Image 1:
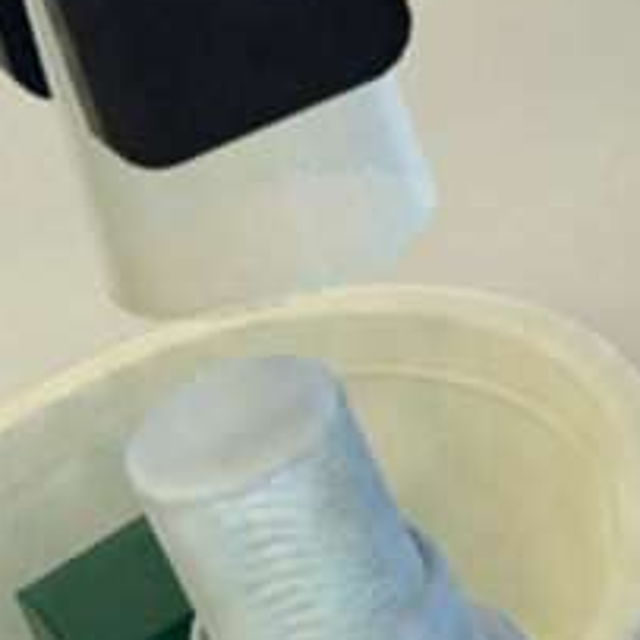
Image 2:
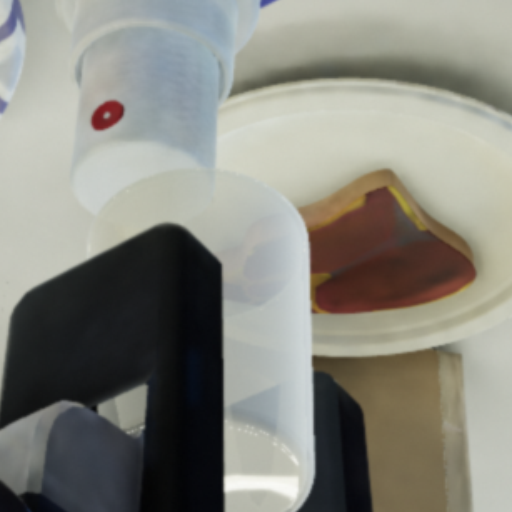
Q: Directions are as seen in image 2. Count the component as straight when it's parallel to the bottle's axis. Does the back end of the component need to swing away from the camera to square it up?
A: Yes
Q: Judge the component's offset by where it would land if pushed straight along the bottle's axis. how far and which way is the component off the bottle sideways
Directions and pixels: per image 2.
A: 7 mm right
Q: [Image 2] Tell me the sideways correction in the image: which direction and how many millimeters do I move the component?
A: Left, 7 mm
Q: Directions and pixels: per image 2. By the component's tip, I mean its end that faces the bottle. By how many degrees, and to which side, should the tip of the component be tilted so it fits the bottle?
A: 3° to the right
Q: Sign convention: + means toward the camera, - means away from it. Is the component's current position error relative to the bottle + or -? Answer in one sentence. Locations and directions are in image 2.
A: The error is +.
